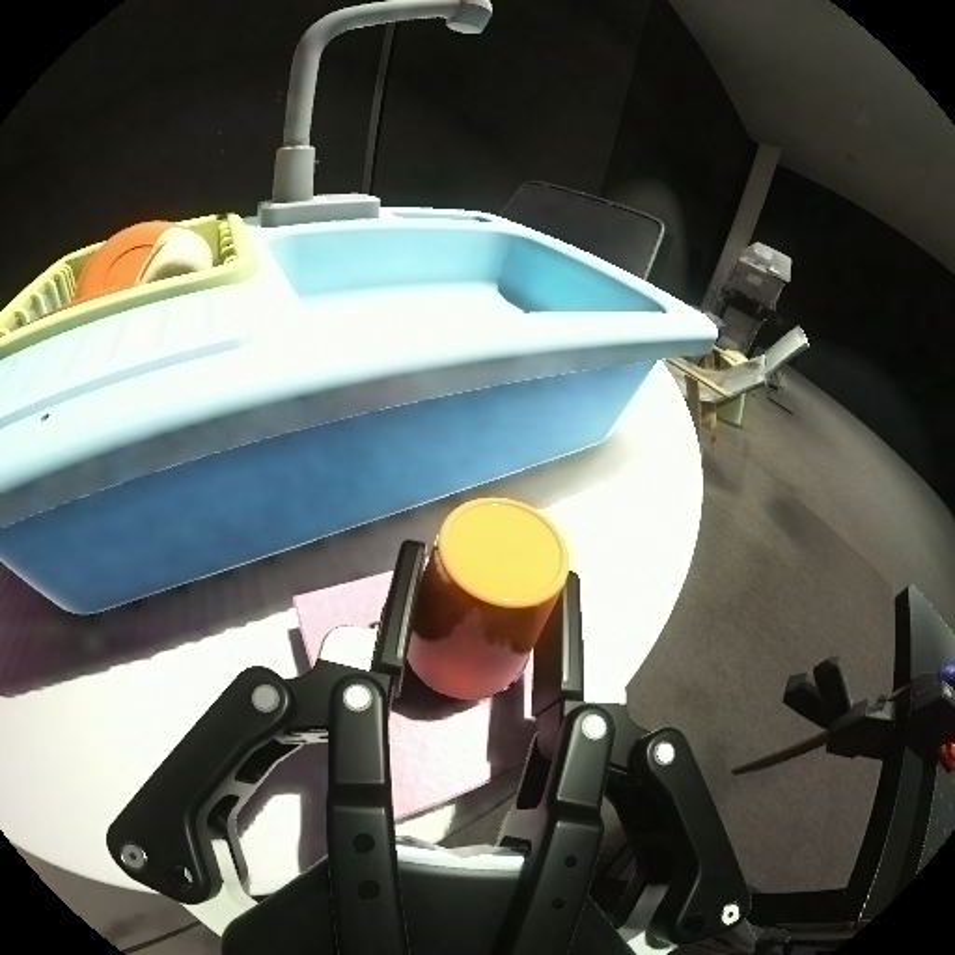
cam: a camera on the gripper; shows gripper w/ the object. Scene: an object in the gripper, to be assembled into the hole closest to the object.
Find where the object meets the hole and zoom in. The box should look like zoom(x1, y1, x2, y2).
zoom(370, 550, 610, 790)
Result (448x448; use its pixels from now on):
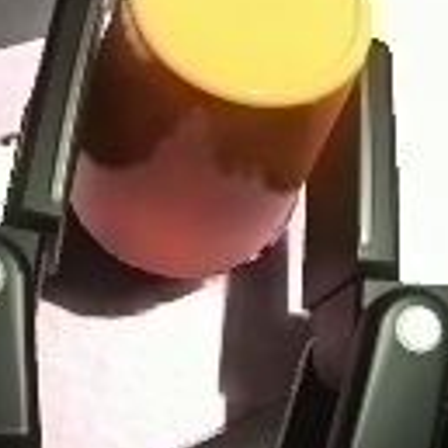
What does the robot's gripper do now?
Move the object 2.4 mm to the far side. Then push it straight in.
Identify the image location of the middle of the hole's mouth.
[181, 160]
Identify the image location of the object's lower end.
[179, 169]
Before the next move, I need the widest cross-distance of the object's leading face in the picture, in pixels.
229
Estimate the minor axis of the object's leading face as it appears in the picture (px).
202
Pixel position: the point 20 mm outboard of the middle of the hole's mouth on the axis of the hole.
[200, 110]
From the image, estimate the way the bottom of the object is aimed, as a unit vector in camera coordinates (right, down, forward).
[-0.19, 0.72, 0.67]
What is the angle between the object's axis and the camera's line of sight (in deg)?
25
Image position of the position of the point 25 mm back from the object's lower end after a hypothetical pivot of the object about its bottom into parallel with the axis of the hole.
[205, 105]
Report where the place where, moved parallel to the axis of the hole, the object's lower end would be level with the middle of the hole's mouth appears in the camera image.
[178, 172]
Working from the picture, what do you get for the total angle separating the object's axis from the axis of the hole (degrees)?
1
